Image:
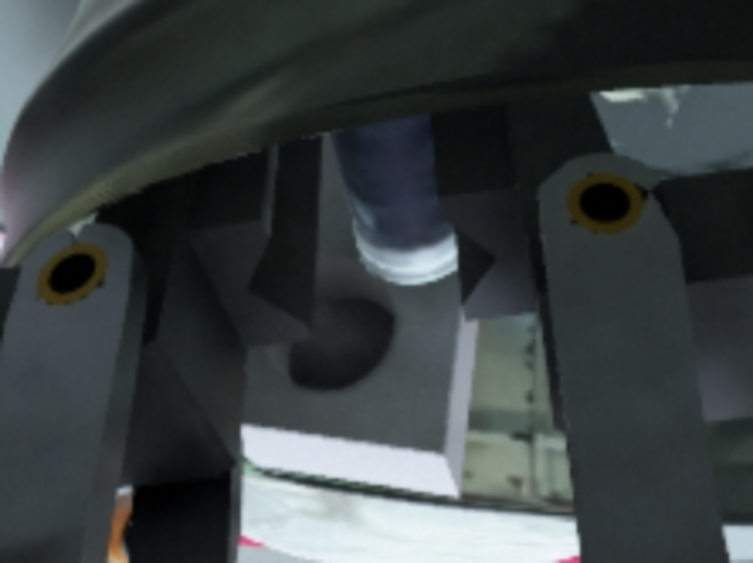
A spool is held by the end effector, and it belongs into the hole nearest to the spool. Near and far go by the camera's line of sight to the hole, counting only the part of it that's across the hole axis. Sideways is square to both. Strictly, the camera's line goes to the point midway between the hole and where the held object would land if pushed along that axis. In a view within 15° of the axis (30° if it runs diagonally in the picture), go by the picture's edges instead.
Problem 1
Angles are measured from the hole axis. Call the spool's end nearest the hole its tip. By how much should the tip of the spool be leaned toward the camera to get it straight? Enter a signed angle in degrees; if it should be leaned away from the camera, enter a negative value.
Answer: -18°
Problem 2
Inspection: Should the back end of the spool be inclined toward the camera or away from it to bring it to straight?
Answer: The back end should be inclined 18° toward the camera.
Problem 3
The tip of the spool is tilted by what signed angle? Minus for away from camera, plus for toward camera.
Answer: +18°
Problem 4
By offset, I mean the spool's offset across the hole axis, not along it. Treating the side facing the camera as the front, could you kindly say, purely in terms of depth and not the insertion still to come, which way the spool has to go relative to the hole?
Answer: Toward the front
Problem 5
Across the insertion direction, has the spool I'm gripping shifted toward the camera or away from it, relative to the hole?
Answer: It has shifted away from the camera.
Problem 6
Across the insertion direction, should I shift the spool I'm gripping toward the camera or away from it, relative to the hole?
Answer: I should shift it toward the camera.
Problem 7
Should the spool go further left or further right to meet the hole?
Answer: left
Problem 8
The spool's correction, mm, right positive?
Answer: -19.0 mm
